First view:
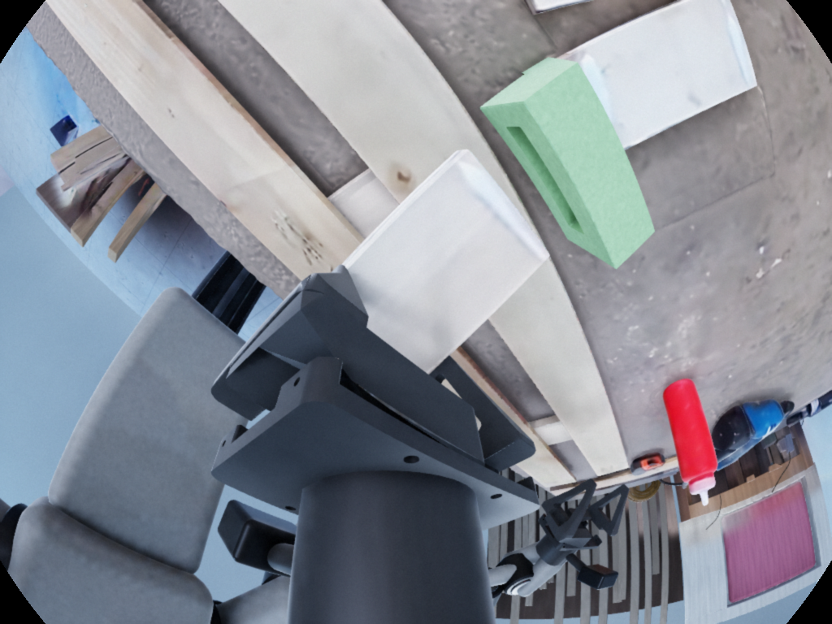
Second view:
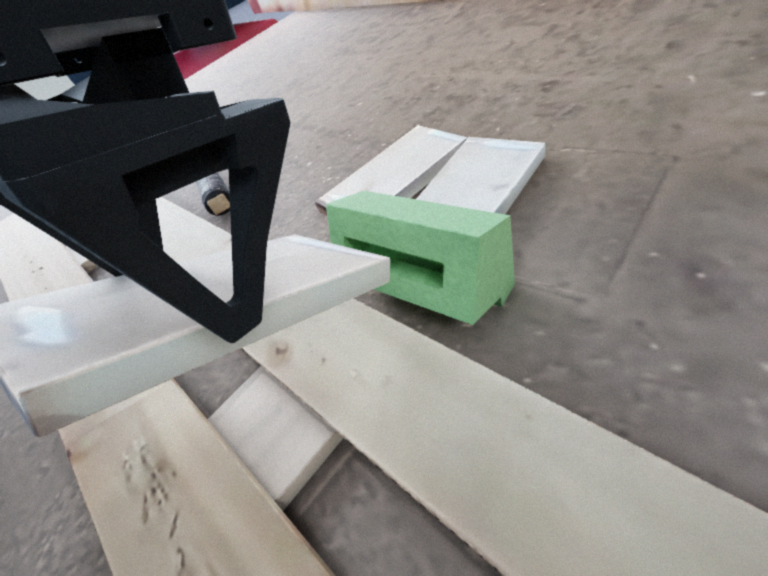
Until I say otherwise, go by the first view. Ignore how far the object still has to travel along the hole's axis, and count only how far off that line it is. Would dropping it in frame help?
Yes

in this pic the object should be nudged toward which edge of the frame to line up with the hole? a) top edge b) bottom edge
b

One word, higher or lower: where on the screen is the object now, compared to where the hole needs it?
higher

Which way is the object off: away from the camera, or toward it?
toward

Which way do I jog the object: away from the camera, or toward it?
away

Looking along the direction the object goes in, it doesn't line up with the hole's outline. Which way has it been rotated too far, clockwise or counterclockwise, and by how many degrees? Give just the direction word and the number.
counterclockwise 2

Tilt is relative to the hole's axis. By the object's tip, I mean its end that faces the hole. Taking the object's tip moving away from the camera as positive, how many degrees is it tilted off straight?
6°

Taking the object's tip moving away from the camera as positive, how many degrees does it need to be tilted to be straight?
-6°

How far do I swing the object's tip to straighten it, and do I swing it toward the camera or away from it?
6°, toward the camera

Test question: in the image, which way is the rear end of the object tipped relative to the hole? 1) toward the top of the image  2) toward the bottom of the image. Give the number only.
2

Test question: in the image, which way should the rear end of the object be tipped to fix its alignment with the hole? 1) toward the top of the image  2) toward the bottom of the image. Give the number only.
1

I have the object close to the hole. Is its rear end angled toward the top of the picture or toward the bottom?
Bottom
